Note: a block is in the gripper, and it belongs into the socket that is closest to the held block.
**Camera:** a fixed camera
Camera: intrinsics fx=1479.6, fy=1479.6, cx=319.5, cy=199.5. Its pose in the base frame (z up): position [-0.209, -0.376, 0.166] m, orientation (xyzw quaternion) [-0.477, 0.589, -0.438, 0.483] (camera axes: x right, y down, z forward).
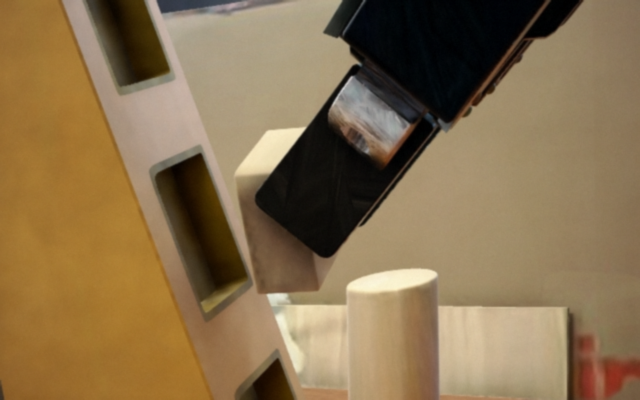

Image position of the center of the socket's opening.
(203, 229)
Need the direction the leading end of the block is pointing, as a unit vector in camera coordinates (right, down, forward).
[-0.96, 0.08, 0.26]
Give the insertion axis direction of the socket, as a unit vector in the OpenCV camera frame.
[-0.91, 0.31, 0.29]
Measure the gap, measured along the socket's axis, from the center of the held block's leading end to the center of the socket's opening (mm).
15 mm
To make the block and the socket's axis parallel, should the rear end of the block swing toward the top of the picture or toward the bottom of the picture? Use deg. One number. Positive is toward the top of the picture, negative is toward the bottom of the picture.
13
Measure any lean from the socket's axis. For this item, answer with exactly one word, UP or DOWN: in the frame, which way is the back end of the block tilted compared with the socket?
DOWN
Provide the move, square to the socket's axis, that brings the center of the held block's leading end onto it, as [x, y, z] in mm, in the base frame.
[0.3, 0.0, 0.2]
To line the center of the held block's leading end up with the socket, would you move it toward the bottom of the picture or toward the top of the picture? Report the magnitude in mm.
0 mm
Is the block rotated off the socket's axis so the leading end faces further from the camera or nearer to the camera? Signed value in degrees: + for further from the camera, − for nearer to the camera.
-1
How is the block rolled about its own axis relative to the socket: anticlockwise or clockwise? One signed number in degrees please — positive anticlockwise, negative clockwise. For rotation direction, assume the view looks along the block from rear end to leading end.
11
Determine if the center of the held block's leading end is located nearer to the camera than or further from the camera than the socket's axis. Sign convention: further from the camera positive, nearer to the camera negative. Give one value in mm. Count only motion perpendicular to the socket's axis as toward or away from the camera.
0
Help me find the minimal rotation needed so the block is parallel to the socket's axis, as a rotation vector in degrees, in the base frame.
[-13, 4, 0]
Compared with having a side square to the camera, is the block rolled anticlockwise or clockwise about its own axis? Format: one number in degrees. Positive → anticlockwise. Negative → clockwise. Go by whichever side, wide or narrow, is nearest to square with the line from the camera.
20
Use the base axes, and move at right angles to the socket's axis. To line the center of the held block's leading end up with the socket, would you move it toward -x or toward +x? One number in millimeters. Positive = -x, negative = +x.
0
